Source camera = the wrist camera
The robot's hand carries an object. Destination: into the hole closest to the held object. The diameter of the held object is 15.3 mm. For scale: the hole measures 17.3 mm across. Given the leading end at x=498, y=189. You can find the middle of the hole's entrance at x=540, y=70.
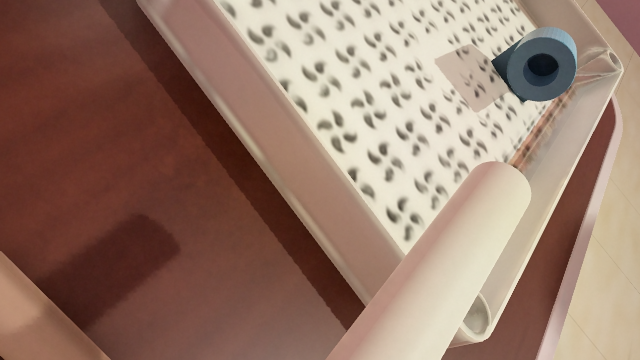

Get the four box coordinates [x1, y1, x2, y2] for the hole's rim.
[523, 53, 558, 86]
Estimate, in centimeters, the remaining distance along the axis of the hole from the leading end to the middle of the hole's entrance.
Can't tell exactly when looking along the axis: roughly 16.9 to 20 cm. A look from the side would help.
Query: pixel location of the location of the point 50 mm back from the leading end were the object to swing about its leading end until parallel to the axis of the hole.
x=459, y=304
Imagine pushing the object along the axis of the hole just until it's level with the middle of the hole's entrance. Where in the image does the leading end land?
x=540, y=64
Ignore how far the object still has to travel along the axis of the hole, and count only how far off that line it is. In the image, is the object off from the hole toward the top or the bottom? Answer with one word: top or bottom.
top
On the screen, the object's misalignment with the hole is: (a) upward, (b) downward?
(a) upward
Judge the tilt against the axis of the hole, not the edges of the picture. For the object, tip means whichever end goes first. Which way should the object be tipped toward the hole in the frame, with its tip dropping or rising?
dropping
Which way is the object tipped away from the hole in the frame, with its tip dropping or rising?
rising
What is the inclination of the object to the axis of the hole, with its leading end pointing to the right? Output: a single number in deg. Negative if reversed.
10
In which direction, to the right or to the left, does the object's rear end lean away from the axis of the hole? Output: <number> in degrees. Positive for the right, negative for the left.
-10
